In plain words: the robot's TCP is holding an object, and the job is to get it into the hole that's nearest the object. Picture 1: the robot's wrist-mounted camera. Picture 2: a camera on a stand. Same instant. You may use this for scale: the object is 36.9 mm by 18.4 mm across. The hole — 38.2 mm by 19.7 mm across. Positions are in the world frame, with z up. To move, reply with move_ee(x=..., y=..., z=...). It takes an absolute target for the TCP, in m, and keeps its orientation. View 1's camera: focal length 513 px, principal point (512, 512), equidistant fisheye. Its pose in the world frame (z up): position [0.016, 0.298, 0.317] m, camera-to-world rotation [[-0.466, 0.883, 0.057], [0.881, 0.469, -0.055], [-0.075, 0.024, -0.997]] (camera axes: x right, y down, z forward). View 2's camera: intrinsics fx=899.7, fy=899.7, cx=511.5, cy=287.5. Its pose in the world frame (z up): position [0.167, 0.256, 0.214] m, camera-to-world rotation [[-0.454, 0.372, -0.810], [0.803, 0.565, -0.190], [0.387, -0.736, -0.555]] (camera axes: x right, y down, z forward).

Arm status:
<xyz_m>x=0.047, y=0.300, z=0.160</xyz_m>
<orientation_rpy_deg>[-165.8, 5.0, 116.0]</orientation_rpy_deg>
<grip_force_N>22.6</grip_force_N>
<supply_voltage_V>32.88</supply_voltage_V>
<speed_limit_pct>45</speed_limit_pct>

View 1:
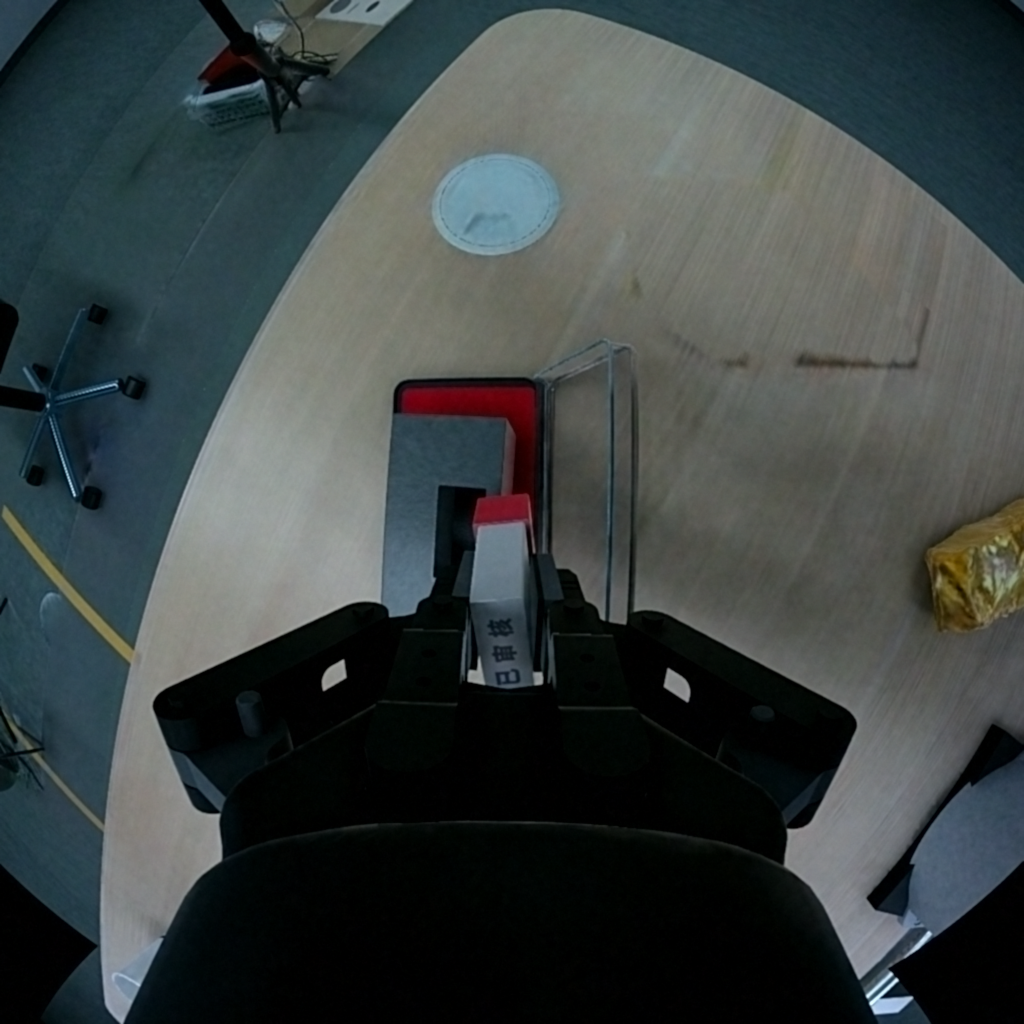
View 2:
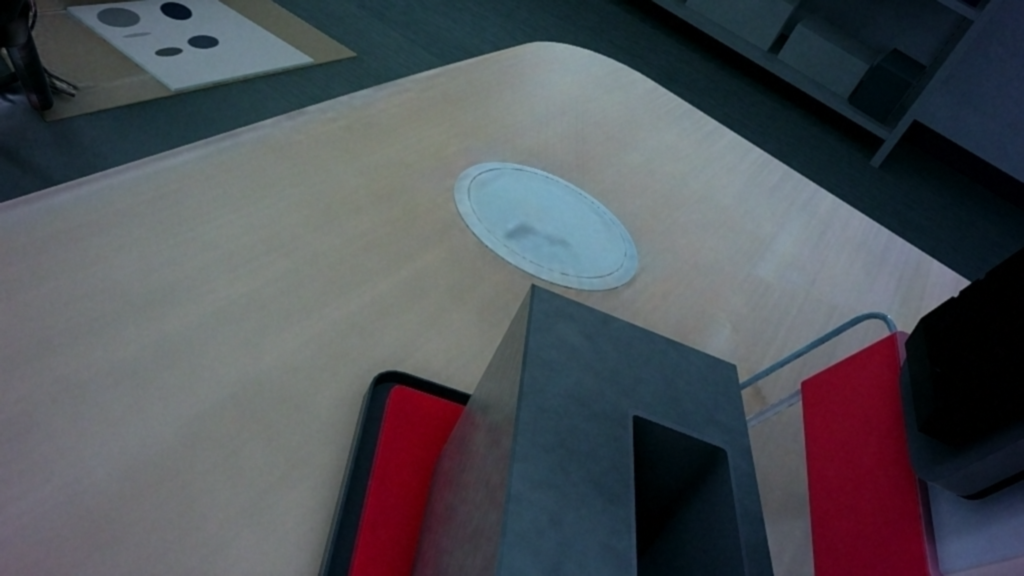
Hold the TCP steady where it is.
move_ee(x=0.047, y=0.300, z=0.160)

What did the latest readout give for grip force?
22.6 N

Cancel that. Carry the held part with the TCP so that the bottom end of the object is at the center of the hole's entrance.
move_ee(x=0.056, y=0.280, z=0.144)
